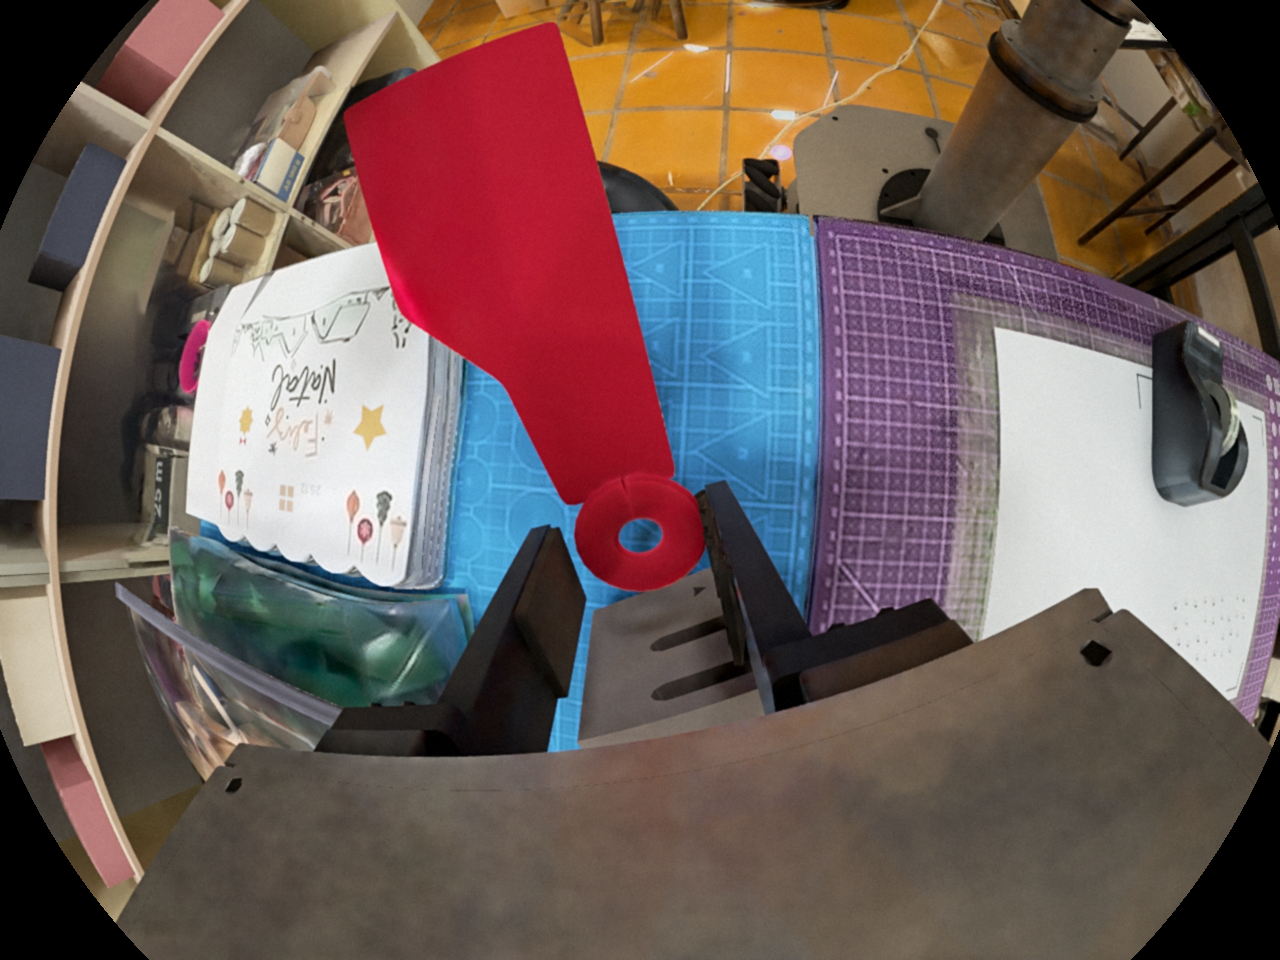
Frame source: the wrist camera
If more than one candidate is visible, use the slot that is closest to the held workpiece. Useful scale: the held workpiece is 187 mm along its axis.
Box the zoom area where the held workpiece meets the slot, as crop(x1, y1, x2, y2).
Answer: crop(350, 100, 1020, 770)
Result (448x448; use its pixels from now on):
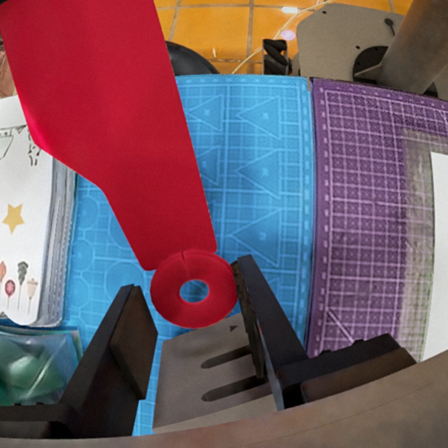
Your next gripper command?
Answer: Tilt the held workpiece's tail end 6 degrees towards the camera, pivoting on its leading end. Move the held workpiece 4.8 mm right and 2.7 mm away from the camera. Then push it straight in.
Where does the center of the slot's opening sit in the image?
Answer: (237, 353)
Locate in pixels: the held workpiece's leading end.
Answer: (211, 325)
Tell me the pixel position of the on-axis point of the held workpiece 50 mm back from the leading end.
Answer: (163, 226)
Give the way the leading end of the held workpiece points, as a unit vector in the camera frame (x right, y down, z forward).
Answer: [0.41, 0.88, 0.24]
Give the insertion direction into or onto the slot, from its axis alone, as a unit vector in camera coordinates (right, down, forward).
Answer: [0.41, 0.84, 0.35]
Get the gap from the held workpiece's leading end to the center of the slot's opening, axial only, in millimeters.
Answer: 24.3 mm
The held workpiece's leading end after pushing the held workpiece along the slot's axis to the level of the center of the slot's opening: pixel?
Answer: (230, 361)
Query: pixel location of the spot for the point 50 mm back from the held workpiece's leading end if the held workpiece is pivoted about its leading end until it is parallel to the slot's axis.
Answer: (161, 229)
